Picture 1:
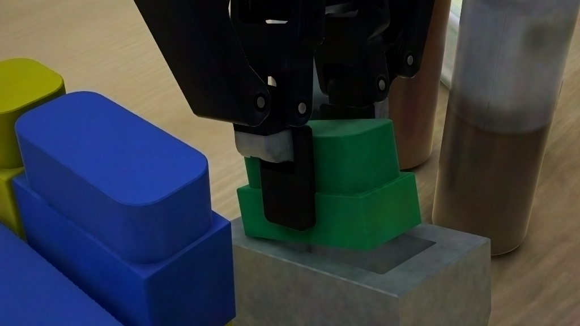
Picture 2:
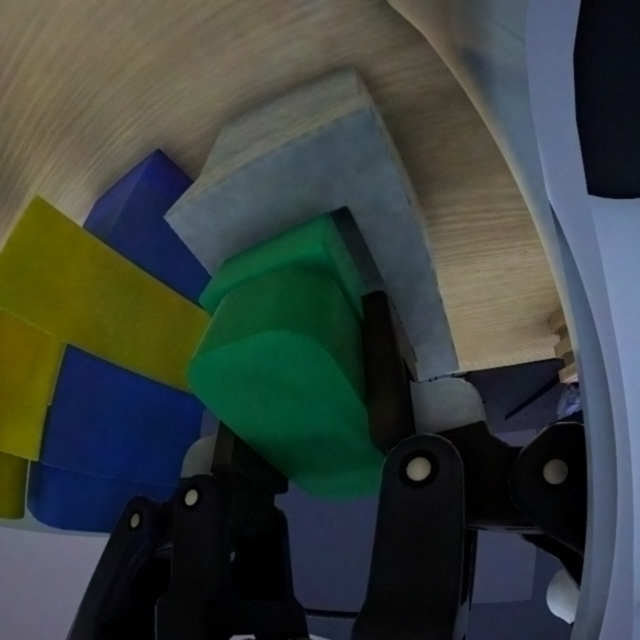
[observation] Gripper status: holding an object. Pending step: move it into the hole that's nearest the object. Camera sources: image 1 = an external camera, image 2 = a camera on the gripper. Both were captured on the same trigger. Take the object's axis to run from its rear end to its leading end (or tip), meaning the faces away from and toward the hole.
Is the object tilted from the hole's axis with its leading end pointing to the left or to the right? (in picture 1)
Right
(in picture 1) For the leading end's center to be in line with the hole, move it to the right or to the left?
Right
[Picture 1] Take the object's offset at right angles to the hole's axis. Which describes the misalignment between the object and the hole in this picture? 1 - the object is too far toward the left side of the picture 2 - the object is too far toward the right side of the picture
1
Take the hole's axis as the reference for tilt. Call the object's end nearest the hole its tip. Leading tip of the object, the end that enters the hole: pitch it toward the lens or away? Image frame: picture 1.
Away
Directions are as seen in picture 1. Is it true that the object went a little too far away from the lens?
No
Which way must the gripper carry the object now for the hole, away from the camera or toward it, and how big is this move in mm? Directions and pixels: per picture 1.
Away from the camera, 1.5 mm.
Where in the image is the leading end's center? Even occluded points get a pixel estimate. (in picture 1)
(329, 229)
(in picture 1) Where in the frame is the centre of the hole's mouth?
(340, 238)
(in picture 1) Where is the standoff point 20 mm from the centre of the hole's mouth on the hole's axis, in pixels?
(337, 188)
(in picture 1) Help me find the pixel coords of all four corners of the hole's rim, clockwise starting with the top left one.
(250, 234), (306, 209), (437, 242), (382, 275)
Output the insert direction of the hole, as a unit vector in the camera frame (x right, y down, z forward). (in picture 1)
[0.08, 0.95, 0.29]
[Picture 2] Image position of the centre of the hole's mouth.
(340, 317)
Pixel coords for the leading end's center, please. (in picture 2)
(326, 328)
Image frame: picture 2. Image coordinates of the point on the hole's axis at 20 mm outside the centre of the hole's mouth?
(342, 371)
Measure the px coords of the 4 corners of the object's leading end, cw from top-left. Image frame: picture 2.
(222, 261), (328, 210), (408, 381), (325, 404)
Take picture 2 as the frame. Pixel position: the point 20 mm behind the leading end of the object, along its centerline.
(322, 379)
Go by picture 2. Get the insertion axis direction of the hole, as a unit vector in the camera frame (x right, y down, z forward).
[0.02, -0.70, 0.72]
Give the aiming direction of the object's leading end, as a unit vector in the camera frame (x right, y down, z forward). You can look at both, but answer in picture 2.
[0.07, -0.60, 0.80]
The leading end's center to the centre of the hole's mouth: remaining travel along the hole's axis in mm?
4.7 mm
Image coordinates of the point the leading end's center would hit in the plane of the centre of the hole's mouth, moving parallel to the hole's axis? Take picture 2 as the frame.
(326, 317)
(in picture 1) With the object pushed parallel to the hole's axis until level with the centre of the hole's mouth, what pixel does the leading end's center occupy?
(330, 240)
